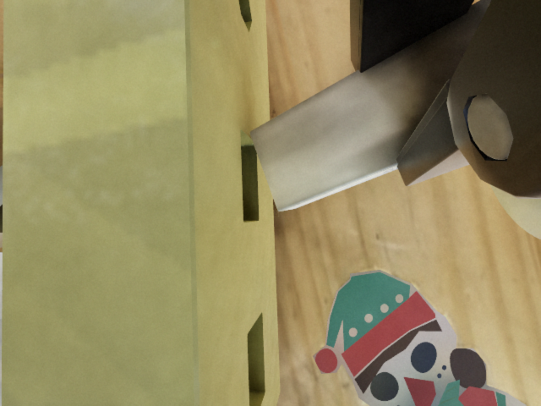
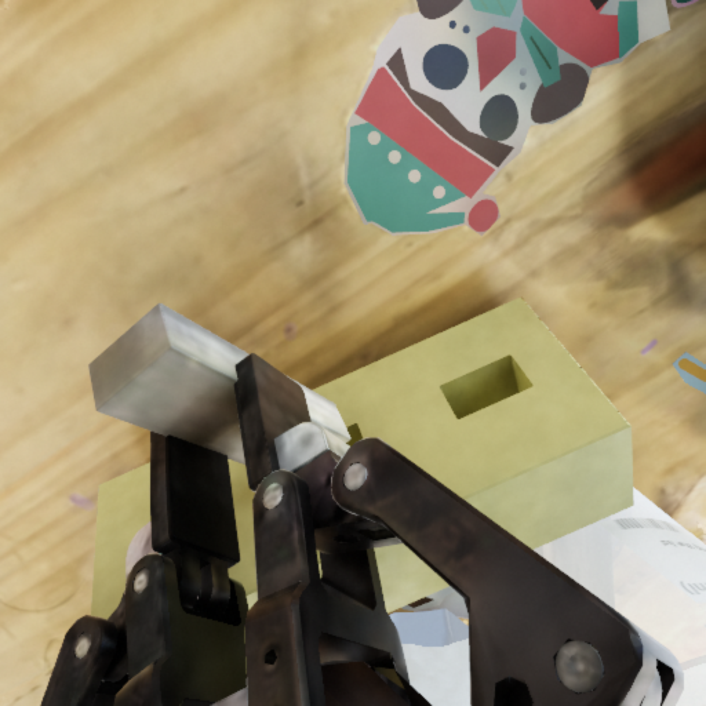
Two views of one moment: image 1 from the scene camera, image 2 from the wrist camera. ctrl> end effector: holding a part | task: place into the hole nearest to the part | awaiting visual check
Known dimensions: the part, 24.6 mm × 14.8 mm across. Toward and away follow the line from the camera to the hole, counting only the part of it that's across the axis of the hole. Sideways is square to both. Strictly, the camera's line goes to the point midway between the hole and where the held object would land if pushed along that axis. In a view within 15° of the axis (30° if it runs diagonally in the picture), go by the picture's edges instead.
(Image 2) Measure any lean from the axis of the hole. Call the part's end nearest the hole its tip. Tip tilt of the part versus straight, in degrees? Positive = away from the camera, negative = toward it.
+10°
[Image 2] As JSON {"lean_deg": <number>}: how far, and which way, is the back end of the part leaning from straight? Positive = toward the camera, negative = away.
{"lean_deg": 10}
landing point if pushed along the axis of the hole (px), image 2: [321, 454]
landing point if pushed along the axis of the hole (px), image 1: [251, 174]
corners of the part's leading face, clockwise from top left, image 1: [248, 131], [269, 140], [295, 209], [277, 212]
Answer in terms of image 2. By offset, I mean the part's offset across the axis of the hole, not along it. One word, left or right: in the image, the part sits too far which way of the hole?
left
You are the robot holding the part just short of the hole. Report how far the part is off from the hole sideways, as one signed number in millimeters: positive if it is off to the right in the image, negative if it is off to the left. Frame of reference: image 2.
-1 mm
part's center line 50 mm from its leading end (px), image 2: [205, 391]
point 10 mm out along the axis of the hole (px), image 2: [316, 438]
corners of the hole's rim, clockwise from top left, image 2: [286, 454], [357, 422], [370, 458], [295, 491]
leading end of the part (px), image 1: [273, 172]
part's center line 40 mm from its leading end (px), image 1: [412, 107]
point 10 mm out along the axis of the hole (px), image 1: [282, 176]
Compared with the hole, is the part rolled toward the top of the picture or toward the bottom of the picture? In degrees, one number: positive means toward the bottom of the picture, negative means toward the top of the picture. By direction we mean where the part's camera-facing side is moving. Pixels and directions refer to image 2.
-2
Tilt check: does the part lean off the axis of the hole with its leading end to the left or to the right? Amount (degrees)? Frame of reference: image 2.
right, 20°
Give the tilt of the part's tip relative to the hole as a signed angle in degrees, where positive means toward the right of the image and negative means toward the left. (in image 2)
+20°
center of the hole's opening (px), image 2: [327, 456]
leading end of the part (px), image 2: [314, 442]
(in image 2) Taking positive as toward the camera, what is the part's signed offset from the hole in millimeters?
-2 mm
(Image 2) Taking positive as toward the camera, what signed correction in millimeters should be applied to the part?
+2 mm
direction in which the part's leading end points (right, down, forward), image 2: [0.51, 0.37, 0.77]
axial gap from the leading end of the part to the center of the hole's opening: 7 mm
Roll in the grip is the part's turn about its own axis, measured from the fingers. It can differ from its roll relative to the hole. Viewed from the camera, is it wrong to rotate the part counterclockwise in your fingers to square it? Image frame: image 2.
Yes
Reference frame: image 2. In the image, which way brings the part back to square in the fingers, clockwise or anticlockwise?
clockwise
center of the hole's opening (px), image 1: [250, 178]
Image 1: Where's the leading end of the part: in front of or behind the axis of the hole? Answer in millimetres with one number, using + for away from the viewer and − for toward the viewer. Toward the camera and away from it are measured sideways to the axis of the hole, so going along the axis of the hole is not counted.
2
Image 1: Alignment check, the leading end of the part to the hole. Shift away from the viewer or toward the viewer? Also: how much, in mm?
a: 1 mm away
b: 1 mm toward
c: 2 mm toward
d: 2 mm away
c
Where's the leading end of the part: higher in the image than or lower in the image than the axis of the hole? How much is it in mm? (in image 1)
higher, 1 mm
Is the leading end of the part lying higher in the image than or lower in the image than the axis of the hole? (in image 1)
higher
